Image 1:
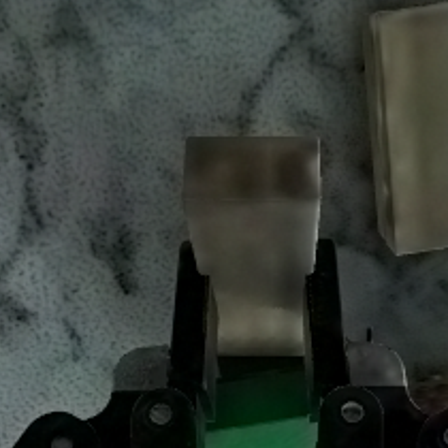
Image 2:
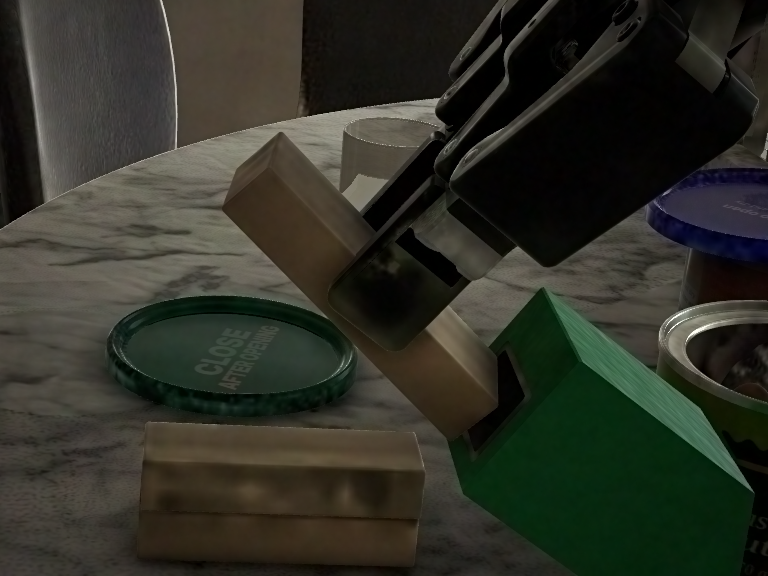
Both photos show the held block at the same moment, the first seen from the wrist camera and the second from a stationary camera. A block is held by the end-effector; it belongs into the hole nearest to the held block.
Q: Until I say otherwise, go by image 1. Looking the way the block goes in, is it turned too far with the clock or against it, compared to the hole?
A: With it
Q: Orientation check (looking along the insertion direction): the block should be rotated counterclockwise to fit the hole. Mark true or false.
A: True
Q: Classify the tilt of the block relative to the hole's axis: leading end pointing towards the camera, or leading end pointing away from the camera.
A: Away
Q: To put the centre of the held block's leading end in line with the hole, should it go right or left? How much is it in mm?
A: Left, 2.4 mm
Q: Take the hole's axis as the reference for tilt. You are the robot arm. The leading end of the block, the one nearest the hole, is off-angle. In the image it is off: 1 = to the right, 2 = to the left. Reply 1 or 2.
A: 2
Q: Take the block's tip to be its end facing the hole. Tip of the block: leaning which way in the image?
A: Left
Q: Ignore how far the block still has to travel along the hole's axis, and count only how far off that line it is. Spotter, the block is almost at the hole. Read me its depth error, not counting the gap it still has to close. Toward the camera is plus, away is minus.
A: -2.6 mm
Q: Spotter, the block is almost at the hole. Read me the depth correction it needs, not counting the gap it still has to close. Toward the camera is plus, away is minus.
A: +2.6 mm
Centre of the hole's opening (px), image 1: (255, 345)
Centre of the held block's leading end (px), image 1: (261, 332)
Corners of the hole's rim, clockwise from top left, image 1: (205, 327), (298, 312), (308, 364), (210, 379)
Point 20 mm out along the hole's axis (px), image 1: (247, 306)
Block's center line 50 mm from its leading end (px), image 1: (256, 240)
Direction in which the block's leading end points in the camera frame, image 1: [0.02, 0.38, 0.93]
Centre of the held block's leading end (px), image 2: (475, 399)
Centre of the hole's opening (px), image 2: (490, 399)
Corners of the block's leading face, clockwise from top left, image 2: (452, 392), (498, 356), (500, 406), (450, 443)
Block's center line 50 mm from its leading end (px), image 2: (329, 249)
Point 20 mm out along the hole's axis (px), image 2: (424, 350)
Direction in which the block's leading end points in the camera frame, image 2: [0.67, 0.69, 0.28]
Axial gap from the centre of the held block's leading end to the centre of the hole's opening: 1.9 mm
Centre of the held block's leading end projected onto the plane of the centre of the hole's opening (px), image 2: (481, 403)
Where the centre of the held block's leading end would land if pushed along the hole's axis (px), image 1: (262, 336)
